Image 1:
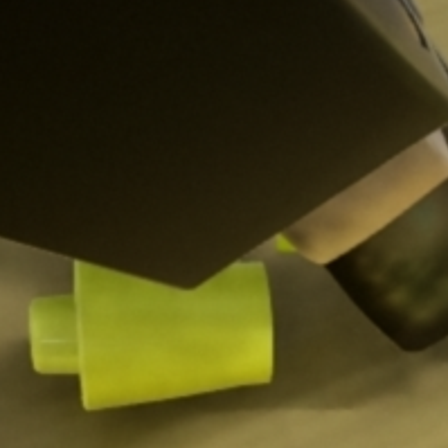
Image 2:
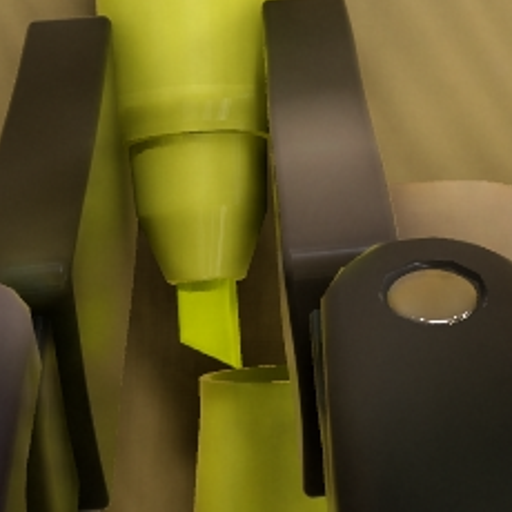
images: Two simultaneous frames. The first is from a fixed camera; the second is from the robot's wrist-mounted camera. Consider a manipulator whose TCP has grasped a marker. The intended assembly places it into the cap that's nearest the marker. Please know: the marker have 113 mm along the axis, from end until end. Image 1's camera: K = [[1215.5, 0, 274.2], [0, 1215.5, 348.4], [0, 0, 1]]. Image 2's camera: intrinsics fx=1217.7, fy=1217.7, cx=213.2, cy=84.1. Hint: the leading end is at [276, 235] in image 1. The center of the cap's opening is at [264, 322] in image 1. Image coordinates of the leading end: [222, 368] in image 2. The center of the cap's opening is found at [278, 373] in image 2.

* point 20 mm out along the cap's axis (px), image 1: [423, 313]
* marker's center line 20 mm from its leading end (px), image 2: [208, 139]
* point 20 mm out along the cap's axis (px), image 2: [264, 159]
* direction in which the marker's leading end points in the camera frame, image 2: [0.06, 0.98, -0.20]
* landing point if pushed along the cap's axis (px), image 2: [223, 388]
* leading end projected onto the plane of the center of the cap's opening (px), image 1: [262, 235]

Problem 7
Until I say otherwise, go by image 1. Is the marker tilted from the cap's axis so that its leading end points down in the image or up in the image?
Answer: up

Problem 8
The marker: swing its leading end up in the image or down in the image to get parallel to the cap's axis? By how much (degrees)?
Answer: 3.1° down

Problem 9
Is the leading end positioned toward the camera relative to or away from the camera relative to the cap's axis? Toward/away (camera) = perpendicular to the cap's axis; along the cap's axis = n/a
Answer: toward

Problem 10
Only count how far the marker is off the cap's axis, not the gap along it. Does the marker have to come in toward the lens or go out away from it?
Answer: out

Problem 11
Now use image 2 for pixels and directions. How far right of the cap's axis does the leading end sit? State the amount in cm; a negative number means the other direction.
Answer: -0.49
